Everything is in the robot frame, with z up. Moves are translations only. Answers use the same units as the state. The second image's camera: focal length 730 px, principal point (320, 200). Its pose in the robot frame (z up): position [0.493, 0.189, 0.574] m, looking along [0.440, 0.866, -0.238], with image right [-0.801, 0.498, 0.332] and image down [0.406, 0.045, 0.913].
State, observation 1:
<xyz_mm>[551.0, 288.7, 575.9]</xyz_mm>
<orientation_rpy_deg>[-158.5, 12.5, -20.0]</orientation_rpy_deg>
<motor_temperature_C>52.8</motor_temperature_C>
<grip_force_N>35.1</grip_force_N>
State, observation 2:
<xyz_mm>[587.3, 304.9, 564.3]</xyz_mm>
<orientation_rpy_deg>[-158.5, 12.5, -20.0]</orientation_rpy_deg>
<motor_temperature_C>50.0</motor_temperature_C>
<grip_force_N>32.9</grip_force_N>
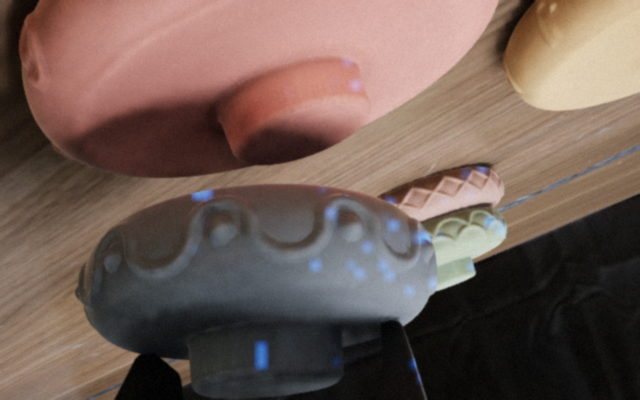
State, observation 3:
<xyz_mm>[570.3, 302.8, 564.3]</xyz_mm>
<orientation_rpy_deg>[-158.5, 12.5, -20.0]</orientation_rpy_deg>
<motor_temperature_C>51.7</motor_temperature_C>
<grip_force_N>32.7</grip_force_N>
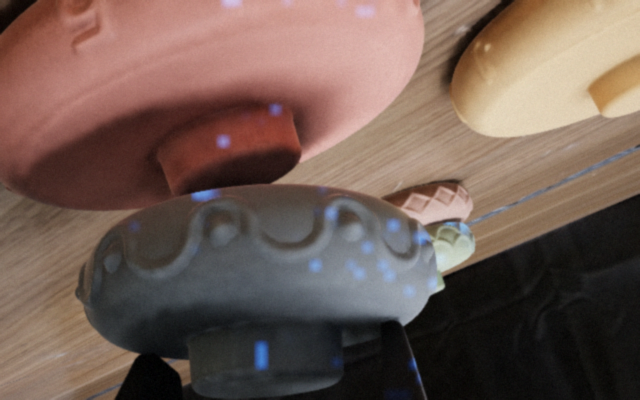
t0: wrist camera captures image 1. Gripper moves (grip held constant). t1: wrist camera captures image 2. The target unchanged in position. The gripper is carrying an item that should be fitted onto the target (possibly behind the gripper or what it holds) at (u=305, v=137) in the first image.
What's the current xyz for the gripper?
[570.3, 302.8, 564.3]
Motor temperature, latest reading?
51.7 C
